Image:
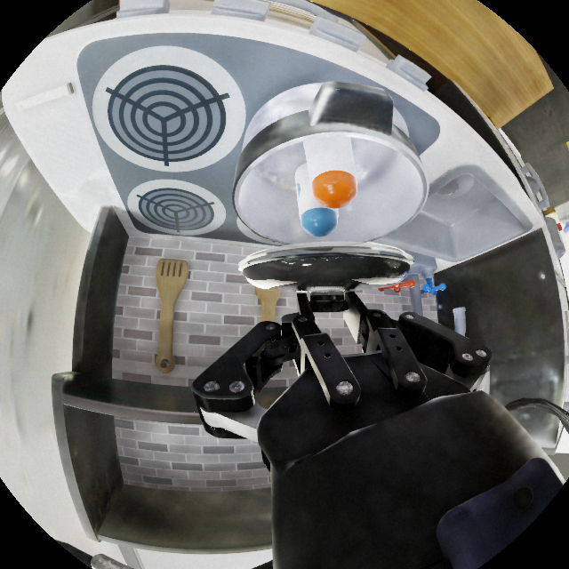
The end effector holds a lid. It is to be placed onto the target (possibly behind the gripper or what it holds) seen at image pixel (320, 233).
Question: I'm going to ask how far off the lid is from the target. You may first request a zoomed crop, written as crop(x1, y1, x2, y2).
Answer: crop(230, 130, 490, 390)
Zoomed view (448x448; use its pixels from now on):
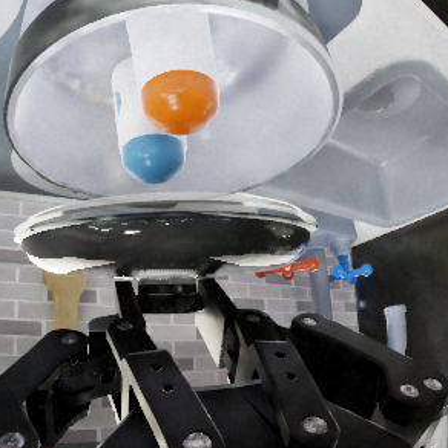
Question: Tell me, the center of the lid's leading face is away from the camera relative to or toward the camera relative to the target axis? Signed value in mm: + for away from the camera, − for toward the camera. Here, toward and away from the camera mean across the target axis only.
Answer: 1.8
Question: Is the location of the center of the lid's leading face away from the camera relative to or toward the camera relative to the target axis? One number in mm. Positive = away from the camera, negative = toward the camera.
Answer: 1.8
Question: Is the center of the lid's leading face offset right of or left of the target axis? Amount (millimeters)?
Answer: Right, 2.8 mm
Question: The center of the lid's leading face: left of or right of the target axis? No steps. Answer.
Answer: Right
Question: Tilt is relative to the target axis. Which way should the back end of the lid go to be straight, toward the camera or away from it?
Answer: Toward the camera, by 11.1°.
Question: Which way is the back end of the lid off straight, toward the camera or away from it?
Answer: Away from the camera, by 11.1°.
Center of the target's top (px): [155, 178]
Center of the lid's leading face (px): [165, 226]
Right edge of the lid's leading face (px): [297, 223]
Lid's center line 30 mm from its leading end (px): [167, 300]
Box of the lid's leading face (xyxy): [25, 192, 304, 244]
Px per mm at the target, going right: 2.3
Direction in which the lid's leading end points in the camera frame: [-0.01, -1.00, 0.08]
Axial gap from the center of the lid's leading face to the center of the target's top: 21.4 mm
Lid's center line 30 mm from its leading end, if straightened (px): [169, 298]
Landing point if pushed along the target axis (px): [161, 180]
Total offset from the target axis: 3.4 mm
